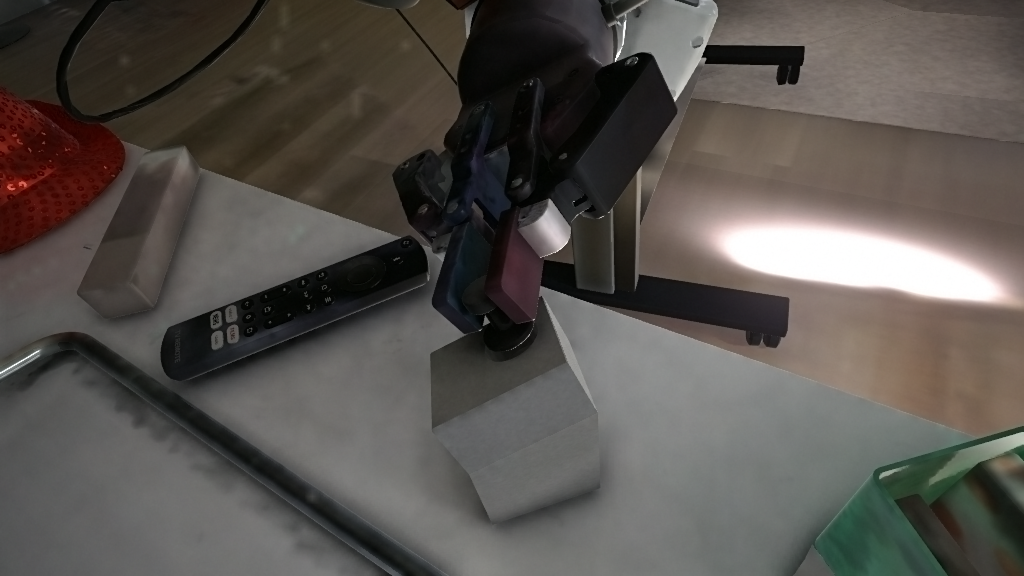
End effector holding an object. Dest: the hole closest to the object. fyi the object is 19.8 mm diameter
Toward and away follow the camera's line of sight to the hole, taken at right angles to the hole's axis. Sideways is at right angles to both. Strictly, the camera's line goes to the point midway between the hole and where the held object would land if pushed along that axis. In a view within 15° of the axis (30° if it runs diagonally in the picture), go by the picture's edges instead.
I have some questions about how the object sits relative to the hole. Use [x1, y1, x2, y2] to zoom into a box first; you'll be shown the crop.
[450, 270, 570, 390]
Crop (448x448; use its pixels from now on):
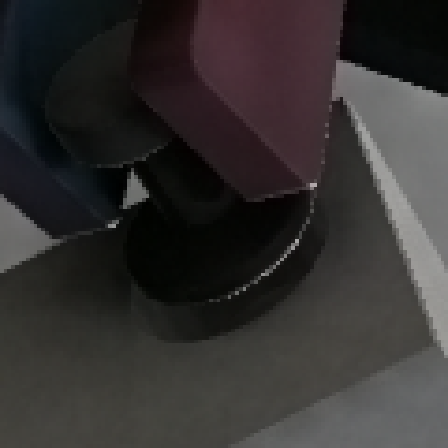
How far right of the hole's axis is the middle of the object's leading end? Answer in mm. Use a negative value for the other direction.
+1.1
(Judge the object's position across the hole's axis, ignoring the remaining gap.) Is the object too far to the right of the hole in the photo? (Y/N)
Y
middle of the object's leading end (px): x=225, y=234
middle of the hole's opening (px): x=227, y=258
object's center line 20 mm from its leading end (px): x=126, y=85
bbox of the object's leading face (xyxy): [136, 161, 317, 310]
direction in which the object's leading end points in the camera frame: [0.46, 0.73, 0.51]
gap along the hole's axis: 1.7 mm
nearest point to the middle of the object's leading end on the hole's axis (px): x=220, y=246
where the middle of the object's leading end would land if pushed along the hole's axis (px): x=233, y=246
